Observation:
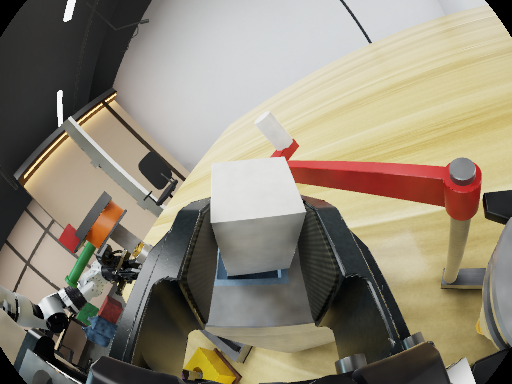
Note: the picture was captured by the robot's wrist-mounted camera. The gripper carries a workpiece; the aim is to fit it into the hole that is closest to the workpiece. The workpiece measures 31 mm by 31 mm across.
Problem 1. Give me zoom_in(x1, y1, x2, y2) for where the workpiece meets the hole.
zoom_in(170, 130, 360, 320)
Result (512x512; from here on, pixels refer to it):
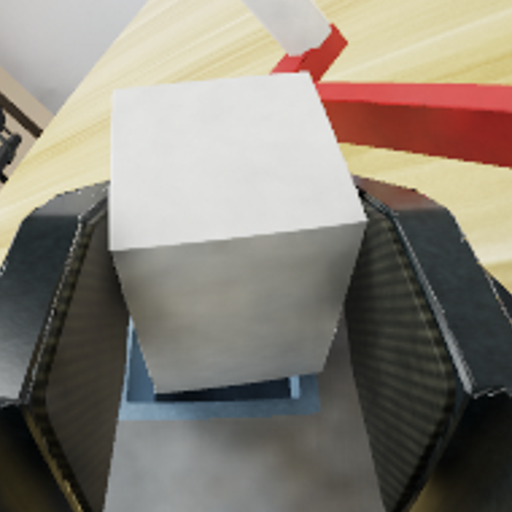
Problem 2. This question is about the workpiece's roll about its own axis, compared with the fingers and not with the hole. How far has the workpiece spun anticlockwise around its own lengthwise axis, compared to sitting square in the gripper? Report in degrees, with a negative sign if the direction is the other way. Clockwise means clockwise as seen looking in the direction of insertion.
+7
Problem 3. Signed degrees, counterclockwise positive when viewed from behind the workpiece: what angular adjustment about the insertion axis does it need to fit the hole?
-7
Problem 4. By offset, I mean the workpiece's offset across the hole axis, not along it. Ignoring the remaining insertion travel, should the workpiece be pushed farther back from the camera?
No.
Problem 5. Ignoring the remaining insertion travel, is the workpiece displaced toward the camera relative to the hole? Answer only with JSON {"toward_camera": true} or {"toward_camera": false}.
{"toward_camera": false}
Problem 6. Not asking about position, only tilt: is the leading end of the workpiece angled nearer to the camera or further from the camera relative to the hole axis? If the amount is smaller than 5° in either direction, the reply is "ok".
ok
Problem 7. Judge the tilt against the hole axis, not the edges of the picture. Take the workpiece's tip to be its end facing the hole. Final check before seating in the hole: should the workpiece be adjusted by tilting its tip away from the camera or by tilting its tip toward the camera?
It should be adjusted by tilting its tip 2° toward the camera.
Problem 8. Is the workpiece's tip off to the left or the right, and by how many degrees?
The left, 3°
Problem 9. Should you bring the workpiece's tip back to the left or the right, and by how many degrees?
The right, 3°
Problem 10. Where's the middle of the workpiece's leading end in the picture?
(228, 313)
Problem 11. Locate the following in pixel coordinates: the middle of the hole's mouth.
(211, 327)
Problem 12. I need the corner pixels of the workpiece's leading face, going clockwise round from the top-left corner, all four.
(146, 258), (289, 242), (322, 372), (155, 394)
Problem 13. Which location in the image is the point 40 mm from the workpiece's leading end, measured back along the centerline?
(225, 171)
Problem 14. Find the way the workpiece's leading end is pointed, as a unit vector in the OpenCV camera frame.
[0.01, 0.70, 0.71]
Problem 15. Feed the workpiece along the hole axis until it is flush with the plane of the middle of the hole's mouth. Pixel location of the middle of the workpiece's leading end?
(229, 319)
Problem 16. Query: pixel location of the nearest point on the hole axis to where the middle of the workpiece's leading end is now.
(210, 321)
